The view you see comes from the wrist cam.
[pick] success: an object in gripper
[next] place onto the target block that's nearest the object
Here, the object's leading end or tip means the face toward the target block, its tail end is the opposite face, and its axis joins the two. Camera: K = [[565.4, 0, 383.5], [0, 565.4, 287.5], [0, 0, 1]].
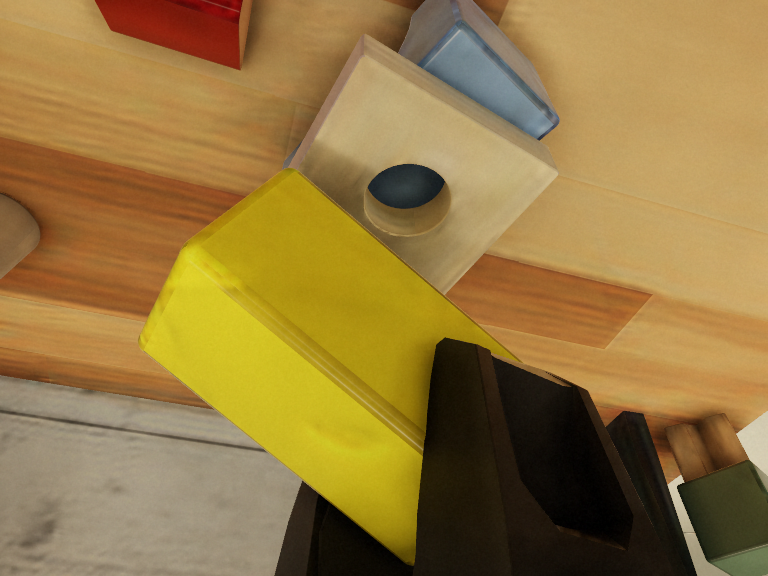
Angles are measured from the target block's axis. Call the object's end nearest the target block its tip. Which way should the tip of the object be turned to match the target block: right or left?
Left
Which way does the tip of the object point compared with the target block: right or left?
Right
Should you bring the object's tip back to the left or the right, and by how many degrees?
The left, 23.2°
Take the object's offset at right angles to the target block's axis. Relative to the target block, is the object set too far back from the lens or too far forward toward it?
Too far back from the lens, 11.7 mm.
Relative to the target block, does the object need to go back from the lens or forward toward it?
Forward toward the lens, 11.7 mm.
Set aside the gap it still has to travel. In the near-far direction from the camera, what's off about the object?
It's too far from the camera.
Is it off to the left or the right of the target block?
left
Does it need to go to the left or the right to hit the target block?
right
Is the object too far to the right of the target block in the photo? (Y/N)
N
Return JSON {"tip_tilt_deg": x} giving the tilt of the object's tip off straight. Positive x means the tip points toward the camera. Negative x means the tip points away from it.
{"tip_tilt_deg": -9.1}
